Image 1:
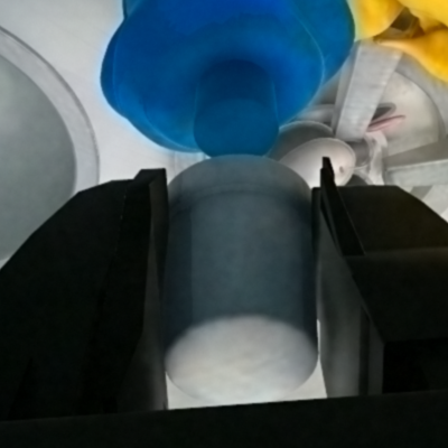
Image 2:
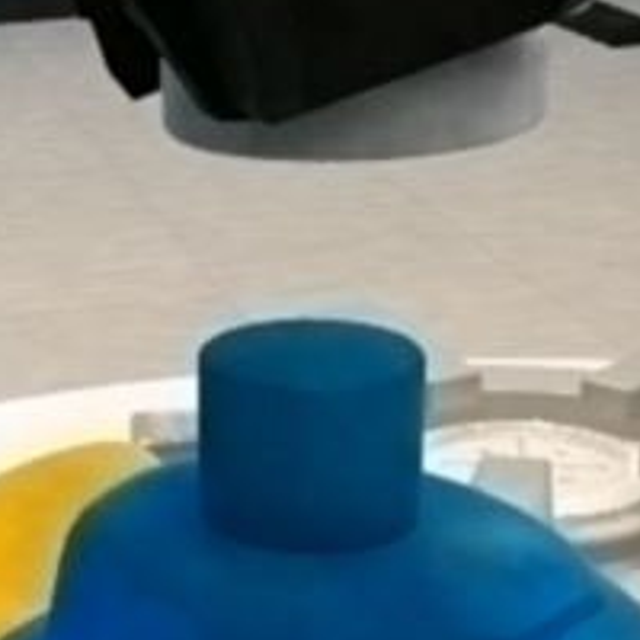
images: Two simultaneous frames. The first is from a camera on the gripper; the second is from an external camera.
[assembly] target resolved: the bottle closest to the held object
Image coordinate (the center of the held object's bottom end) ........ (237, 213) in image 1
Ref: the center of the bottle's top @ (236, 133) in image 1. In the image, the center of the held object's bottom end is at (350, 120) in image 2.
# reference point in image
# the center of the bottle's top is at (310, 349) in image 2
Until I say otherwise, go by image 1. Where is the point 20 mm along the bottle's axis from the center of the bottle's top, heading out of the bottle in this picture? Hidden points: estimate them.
(238, 220)
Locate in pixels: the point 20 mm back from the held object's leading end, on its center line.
(240, 333)
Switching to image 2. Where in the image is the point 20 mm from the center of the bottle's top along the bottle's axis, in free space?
(311, 66)
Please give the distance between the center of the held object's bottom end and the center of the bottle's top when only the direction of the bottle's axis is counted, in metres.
0.0160 m
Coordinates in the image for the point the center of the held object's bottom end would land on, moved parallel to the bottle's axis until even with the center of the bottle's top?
(348, 346)
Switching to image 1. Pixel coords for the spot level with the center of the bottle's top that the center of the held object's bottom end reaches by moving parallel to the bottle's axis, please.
(235, 144)
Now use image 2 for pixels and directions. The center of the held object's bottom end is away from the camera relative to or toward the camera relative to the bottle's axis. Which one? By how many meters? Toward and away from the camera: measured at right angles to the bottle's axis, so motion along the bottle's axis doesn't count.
Away, 0.0008 m
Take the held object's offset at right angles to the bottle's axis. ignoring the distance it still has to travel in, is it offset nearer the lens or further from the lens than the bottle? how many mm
further from the lens, 0.8 mm
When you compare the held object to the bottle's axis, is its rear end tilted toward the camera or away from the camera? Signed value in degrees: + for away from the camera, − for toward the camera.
0
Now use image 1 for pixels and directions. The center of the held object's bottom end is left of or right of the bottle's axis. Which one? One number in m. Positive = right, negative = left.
-0.0002
